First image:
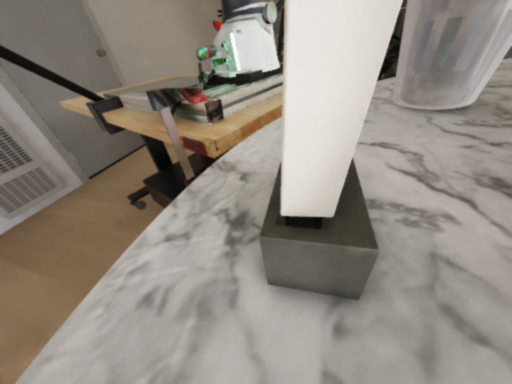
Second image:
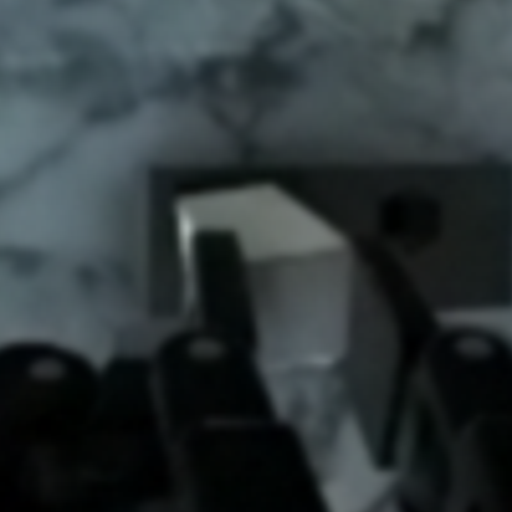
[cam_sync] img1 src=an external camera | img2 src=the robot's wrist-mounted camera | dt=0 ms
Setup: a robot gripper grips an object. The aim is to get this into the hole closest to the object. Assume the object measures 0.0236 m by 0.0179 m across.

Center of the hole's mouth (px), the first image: [302, 204]
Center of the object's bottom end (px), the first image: [304, 193]
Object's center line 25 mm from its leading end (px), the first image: [312, 134]
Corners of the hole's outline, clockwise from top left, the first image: [283, 186], [326, 187], [328, 229], [275, 225]
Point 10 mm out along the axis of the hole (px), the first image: [303, 185]
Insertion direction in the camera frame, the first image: [0.13, 0.78, 0.61]
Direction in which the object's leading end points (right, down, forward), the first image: [0.08, 0.71, 0.70]
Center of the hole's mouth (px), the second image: [224, 224]
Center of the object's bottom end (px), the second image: [229, 227]
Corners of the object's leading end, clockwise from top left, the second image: [175, 196], [273, 183], [281, 257], [184, 270]
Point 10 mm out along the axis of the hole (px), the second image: [233, 226]
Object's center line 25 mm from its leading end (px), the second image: [240, 243]
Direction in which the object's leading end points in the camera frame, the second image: [0.04, -0.01, 1.00]
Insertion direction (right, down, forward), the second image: [-0.07, 0.07, 1.00]
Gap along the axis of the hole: 6 mm
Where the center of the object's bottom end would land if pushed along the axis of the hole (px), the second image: [224, 225]
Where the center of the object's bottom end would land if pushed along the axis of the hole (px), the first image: [303, 205]

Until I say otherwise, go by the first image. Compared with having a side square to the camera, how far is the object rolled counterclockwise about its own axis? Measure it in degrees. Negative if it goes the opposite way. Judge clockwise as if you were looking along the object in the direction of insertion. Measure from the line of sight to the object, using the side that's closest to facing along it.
+10

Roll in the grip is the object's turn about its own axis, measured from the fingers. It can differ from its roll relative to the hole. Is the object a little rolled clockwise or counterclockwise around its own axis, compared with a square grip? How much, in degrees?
9 deg counterclockwise

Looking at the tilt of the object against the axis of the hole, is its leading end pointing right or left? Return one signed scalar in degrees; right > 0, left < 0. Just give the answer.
-4

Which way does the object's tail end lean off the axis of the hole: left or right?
Right

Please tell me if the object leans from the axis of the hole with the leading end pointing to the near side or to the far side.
Far side

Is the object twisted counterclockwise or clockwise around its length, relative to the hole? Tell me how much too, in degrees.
7 deg counterclockwise

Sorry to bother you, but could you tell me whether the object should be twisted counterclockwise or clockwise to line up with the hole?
Clockwise

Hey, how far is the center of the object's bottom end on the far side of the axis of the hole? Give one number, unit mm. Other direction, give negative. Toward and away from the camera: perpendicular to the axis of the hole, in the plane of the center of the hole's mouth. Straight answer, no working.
0
